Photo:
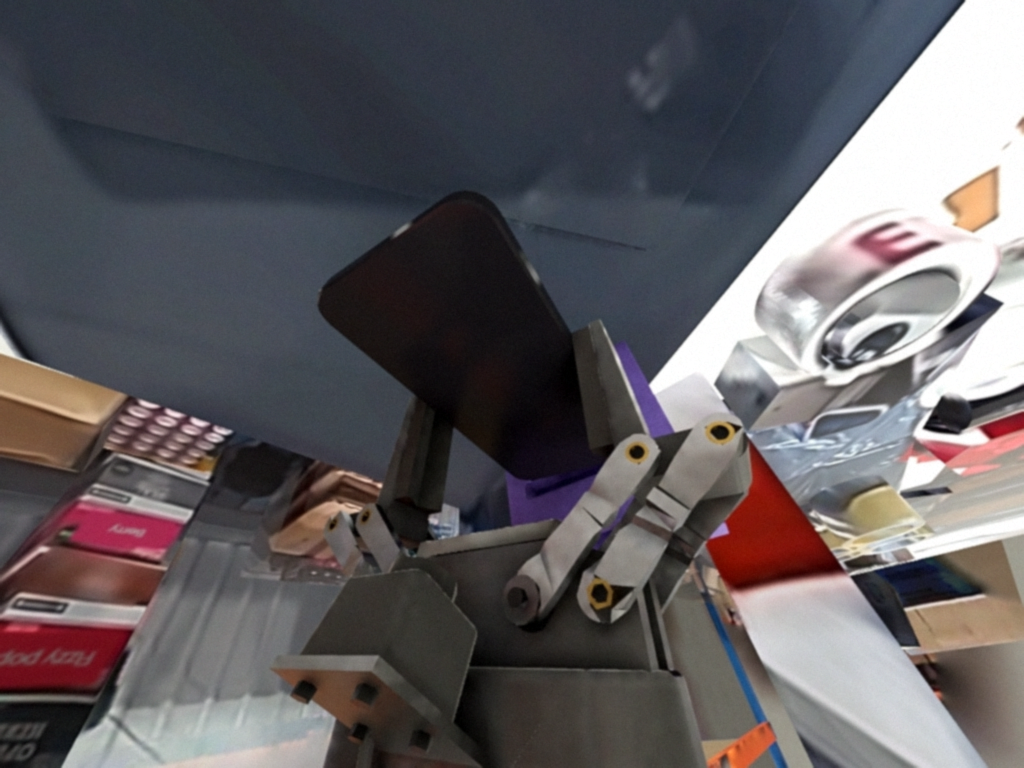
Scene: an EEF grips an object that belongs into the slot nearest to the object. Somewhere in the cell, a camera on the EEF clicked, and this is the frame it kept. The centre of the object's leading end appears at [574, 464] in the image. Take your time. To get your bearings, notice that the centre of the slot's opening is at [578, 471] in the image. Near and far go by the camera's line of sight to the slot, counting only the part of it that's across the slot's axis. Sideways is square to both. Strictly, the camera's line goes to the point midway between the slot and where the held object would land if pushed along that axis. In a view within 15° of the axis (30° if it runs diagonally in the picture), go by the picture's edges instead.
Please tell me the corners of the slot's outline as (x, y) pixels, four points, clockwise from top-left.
[524, 484], [634, 440], [641, 457], [526, 500]
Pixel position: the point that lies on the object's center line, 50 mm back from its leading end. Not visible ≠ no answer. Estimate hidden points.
[537, 422]
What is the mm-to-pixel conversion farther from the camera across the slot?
1.4
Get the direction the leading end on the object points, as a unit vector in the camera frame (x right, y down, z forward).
[0.51, 0.60, 0.62]
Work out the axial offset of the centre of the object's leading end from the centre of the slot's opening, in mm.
8.8 mm
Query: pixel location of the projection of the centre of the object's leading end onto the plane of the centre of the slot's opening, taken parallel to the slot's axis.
[580, 469]
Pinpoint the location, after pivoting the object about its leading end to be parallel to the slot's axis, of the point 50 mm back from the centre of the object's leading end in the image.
[536, 428]
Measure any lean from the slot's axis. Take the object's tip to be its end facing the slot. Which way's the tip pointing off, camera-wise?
Toward the camera.
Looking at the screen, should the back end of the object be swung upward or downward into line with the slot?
downward
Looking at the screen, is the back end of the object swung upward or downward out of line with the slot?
upward
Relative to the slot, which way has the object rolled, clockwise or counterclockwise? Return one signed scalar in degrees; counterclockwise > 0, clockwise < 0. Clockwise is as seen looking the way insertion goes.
-7.9
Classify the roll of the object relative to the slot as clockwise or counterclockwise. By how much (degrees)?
Clockwise, 7.9°
